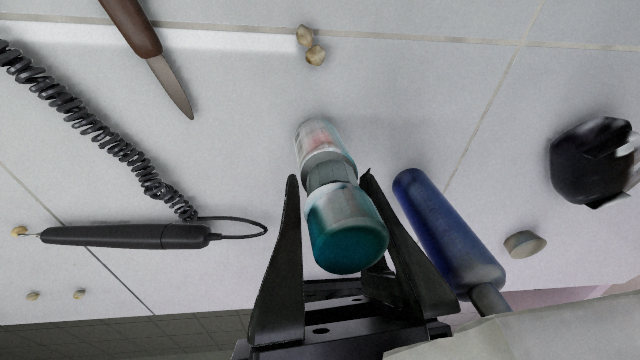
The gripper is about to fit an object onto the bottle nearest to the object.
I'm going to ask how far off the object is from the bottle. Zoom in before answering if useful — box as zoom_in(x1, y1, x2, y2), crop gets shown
zoom_in(270, 160, 390, 280)
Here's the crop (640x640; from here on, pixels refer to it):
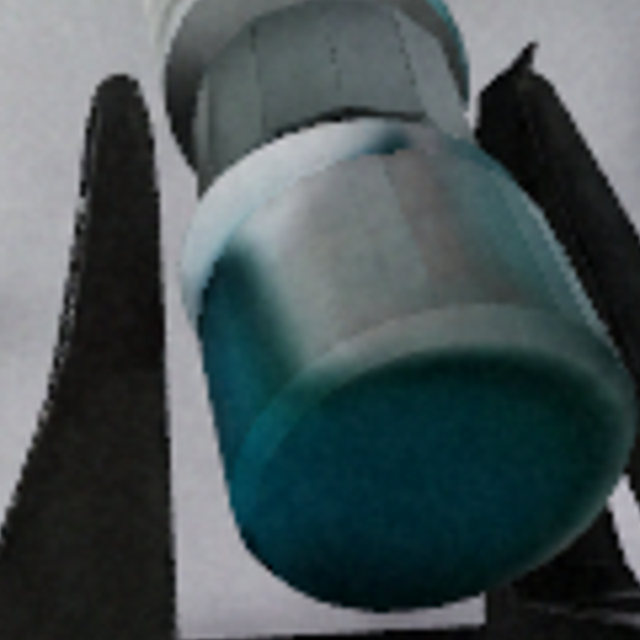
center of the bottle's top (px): (349, 224)
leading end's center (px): (358, 285)
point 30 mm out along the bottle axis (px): (400, 472)
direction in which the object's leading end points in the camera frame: [-0.14, -0.63, 0.77]
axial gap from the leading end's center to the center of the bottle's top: 7.9 mm
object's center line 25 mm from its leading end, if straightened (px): (403, 508)
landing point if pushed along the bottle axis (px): (347, 230)
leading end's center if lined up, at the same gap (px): (360, 279)
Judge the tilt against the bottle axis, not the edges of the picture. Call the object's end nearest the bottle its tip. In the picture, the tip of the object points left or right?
left
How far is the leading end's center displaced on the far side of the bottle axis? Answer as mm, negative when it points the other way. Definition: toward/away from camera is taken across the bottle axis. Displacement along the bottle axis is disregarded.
+0.8
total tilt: 4°
